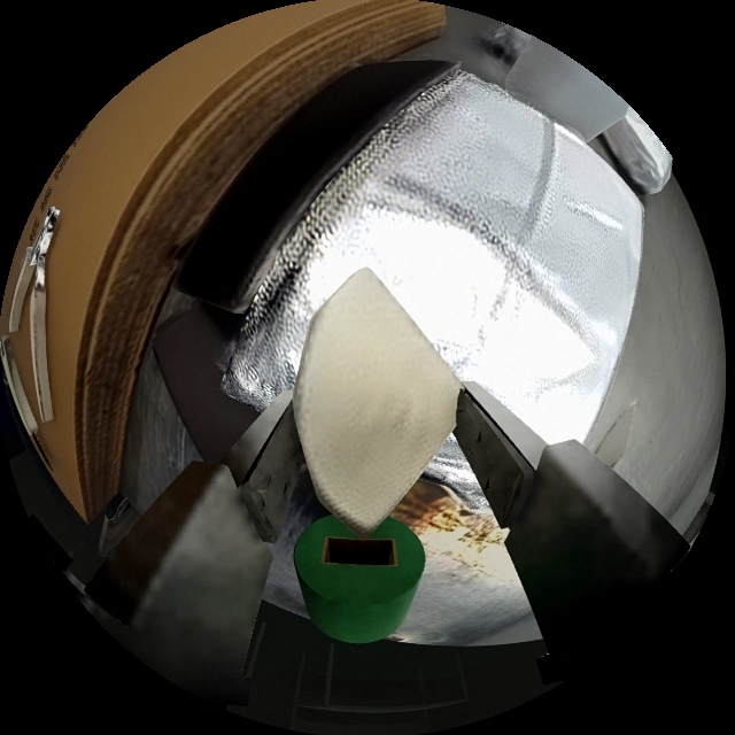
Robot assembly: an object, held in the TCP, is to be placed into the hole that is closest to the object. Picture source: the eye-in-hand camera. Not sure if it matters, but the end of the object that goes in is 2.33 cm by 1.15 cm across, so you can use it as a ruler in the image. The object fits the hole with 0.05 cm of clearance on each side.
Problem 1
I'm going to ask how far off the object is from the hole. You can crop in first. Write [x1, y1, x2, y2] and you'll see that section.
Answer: [160, 260, 540, 640]
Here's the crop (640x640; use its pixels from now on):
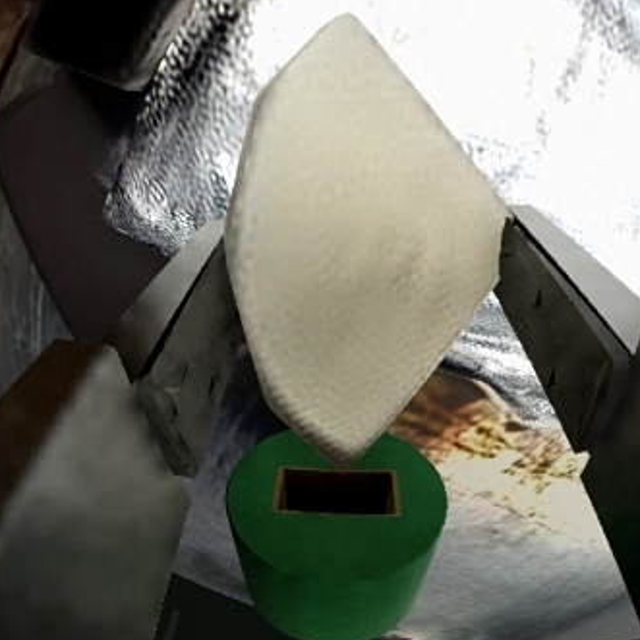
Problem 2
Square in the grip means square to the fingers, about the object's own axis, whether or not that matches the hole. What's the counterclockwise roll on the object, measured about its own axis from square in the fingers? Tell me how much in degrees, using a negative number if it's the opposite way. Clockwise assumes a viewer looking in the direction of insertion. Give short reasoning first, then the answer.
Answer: Across its leading end, its midline runs from (328, 454) to (343, 451)
Square in the fingers, that would run from (328, 452) to (343, 453)
So it's rolled about 18° counterclockwise
=> 18
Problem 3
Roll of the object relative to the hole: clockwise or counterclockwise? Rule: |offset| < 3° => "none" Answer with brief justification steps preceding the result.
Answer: Across its leading end, its midline runs from (328, 454) to (343, 451)
Matched to the hole, that would run from (328, 452) to (343, 453)
So it's rolled about 18° counterclockwise
=> Counterclockwise
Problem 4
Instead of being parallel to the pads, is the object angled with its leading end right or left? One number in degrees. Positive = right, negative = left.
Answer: -5
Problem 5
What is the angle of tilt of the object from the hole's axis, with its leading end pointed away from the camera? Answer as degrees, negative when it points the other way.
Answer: 0
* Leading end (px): (335, 453)
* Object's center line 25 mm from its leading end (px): (339, 351)
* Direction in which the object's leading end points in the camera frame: [-0.04, 0.98, 0.18]
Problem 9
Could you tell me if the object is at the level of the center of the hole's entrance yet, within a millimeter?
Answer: No
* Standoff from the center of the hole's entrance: 13.4 mm
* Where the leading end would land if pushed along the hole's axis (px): (334, 492)
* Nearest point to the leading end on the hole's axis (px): (338, 452)
